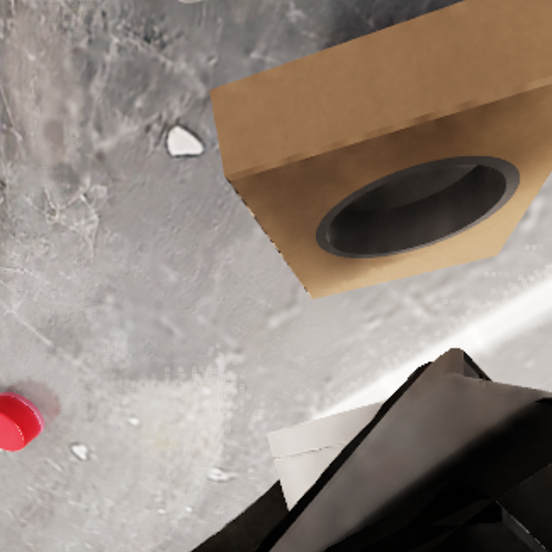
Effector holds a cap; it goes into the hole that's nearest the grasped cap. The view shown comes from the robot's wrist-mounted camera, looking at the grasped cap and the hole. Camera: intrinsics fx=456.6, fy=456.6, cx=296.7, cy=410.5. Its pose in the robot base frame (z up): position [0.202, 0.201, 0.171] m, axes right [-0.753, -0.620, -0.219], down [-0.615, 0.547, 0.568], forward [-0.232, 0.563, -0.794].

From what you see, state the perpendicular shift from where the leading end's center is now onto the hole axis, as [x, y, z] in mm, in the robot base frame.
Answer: [-13.9, -9.5, -11.2]
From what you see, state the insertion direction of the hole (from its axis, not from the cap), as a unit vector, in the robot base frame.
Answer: [0.73, -0.40, -0.55]
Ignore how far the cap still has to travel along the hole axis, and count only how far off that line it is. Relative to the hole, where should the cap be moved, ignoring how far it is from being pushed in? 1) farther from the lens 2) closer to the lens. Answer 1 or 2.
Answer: 1
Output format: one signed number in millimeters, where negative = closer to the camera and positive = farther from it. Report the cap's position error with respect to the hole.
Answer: -11
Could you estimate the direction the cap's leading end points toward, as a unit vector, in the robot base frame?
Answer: [0.78, -0.34, -0.53]
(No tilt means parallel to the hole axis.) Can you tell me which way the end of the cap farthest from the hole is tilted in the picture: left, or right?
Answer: Right
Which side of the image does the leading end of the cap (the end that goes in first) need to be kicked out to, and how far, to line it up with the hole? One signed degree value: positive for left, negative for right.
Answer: -5°
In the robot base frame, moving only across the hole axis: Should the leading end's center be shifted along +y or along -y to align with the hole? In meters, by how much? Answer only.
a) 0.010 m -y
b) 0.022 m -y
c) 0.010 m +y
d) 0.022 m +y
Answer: a
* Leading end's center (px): [352, 410]
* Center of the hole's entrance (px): [412, 217]
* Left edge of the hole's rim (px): [327, 240]
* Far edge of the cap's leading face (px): [360, 409]
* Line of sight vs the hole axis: 68°
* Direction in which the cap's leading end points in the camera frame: [-0.26, -0.96, 0.05]
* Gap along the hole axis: 0.035 m
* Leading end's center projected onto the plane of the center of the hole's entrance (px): [316, 218]
